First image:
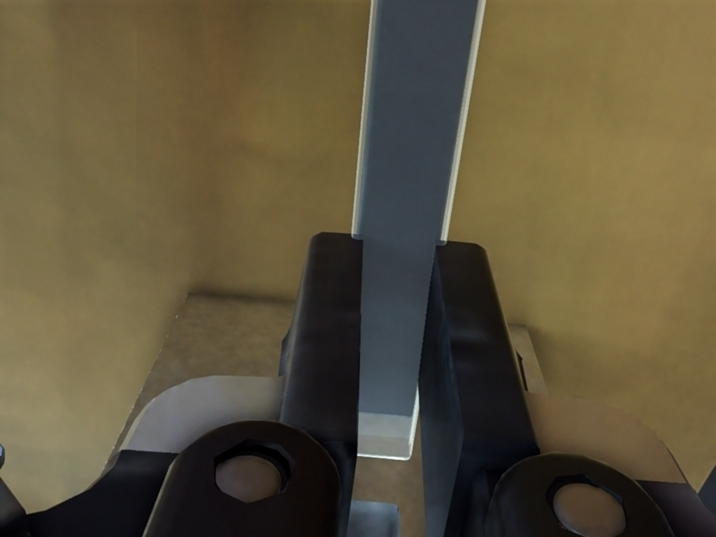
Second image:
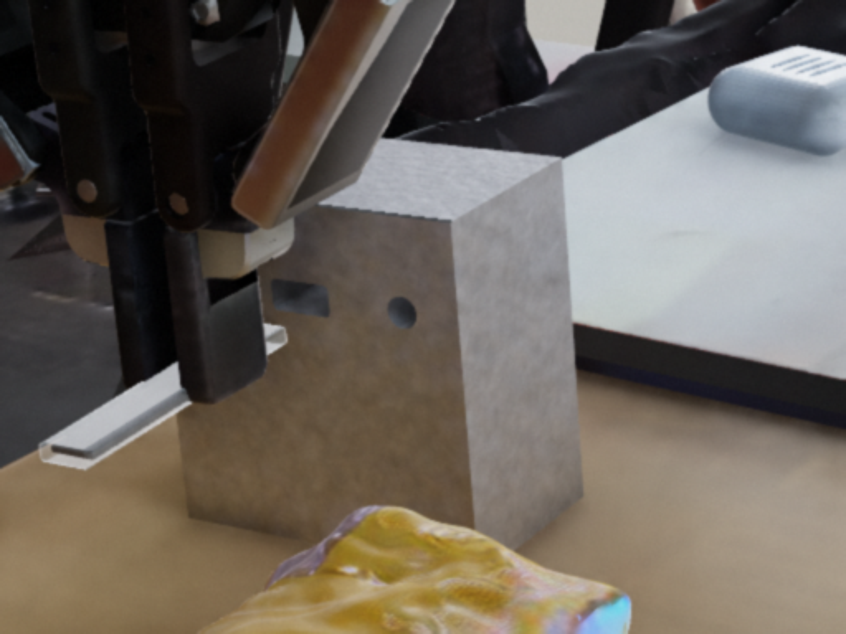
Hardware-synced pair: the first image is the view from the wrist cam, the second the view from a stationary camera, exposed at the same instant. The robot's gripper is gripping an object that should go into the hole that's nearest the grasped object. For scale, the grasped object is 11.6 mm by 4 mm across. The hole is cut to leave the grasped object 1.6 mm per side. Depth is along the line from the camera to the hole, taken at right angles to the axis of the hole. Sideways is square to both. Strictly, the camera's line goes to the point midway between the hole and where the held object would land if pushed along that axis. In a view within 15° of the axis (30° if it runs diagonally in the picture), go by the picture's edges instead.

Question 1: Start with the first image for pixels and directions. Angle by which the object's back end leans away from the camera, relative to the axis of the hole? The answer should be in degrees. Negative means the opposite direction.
1
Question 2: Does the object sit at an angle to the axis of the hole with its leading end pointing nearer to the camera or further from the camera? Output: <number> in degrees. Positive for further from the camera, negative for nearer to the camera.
-1
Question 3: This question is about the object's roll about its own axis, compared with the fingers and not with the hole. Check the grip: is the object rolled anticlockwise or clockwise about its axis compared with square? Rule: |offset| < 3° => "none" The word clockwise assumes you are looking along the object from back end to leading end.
none
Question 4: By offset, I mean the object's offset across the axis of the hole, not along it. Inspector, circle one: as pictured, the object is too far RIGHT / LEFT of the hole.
Right
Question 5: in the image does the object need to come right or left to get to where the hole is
left
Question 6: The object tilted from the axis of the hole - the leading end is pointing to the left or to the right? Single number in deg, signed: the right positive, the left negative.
1
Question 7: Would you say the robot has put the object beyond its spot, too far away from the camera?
Yes
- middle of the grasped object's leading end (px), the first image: [372, 449]
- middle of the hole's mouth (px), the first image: [351, 519]
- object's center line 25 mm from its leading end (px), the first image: [389, 309]
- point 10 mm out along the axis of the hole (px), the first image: [357, 472]
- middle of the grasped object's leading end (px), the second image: [265, 331]
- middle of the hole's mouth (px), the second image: [300, 298]
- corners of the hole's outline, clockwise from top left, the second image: [270, 278], [327, 286], [330, 318], [273, 309]
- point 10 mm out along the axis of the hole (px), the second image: [273, 313]
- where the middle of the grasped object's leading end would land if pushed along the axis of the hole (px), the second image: [294, 313]
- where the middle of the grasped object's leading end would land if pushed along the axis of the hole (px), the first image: [364, 499]
